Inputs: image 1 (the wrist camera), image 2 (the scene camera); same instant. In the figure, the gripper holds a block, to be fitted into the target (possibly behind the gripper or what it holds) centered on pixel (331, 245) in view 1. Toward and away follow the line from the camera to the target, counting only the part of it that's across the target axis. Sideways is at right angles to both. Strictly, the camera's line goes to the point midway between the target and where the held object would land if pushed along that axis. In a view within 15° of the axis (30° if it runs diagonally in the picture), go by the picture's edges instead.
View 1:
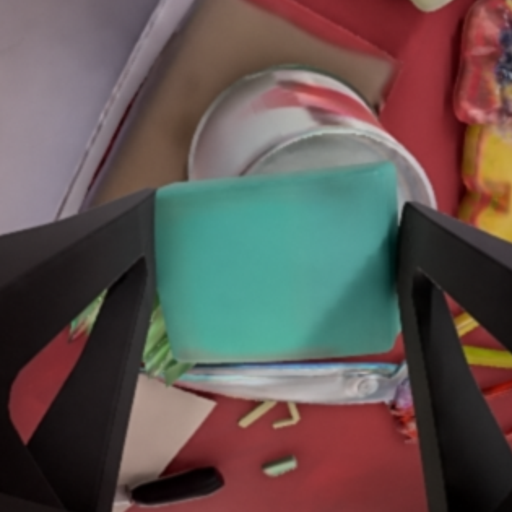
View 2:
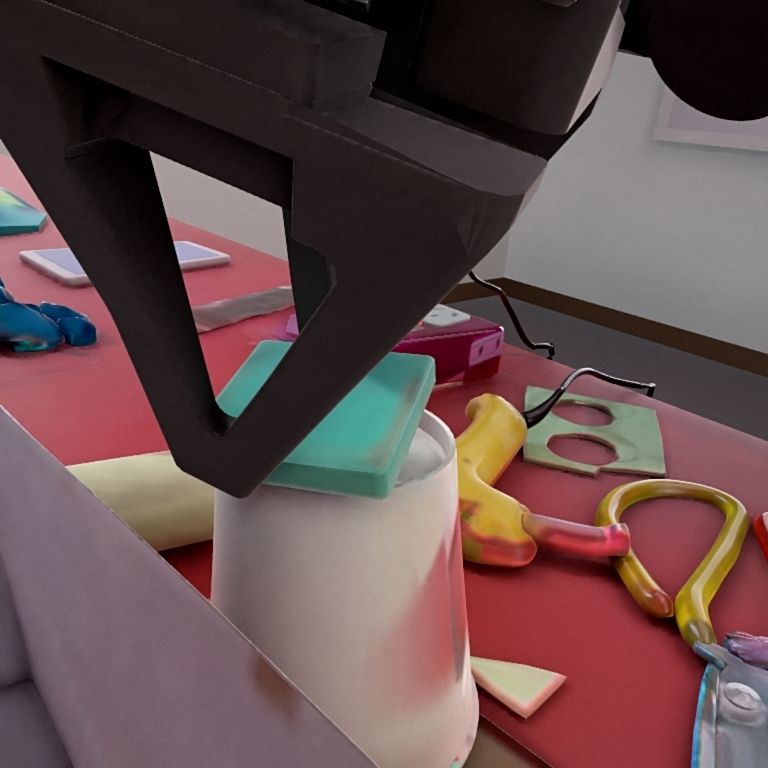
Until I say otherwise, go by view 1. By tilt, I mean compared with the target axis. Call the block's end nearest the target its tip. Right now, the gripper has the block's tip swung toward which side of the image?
Right

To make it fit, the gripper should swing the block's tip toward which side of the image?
Left

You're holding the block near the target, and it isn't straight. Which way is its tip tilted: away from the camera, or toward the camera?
away

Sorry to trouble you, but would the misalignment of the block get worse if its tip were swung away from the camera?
Yes

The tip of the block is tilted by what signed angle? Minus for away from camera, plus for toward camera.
-5°

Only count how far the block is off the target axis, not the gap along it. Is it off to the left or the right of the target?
left
